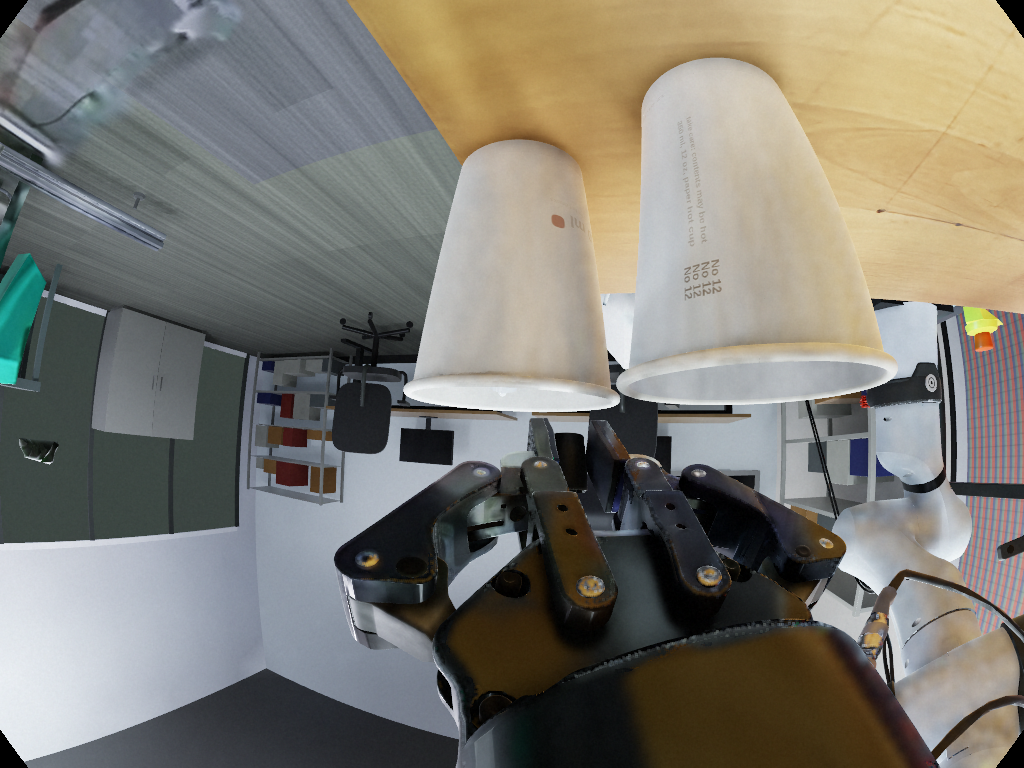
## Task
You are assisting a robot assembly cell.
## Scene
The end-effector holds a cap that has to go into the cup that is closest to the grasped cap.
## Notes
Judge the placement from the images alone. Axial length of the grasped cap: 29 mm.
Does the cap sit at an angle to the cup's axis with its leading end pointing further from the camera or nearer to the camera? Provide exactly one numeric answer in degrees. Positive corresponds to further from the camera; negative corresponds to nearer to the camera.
12
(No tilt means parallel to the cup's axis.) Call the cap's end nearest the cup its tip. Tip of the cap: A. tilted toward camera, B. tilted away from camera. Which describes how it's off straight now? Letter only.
B
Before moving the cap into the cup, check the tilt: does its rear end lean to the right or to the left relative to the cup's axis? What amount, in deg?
right, 1°
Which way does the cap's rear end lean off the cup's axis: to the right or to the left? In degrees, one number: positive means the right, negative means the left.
1
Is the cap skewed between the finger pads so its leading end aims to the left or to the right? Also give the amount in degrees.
0°
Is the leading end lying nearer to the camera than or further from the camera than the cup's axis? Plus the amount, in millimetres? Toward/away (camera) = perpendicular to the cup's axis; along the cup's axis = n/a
Hard to tell from this view: probably between 3.0 mm nearer and 12.0 mm further. A closer look or another angle would help.
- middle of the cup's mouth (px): [511, 401]
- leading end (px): [565, 436]
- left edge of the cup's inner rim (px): [413, 397]
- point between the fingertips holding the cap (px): [565, 439]
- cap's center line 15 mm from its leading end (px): [565, 471]
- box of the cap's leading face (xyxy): [546, 431, 583, 440]
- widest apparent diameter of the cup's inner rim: 201 px
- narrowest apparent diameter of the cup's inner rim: 22 px
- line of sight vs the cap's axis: 77°
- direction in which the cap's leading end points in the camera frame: [0.03, -0.94, 0.35]
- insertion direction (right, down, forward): [0.04, -0.99, 0.15]
